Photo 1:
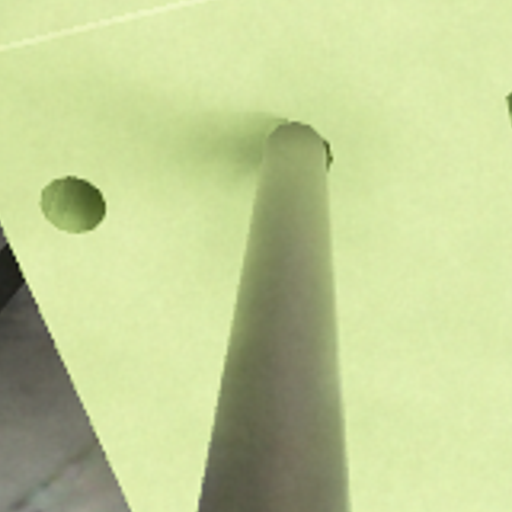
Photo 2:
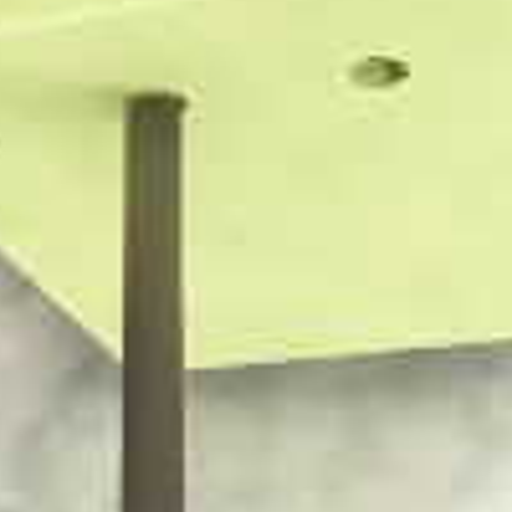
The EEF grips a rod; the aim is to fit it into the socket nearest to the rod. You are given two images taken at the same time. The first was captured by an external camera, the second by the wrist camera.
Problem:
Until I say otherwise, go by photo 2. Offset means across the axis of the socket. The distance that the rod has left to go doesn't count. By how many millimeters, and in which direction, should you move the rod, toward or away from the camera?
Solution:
1.7 mm away from the camera

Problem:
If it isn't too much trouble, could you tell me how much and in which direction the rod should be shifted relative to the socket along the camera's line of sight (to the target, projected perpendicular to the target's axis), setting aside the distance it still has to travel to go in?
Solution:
1.7 mm away from the camera

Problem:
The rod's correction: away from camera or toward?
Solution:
Away from the camera.

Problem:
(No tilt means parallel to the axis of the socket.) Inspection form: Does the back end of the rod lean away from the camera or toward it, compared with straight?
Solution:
The back end leans 18° toward the camera.
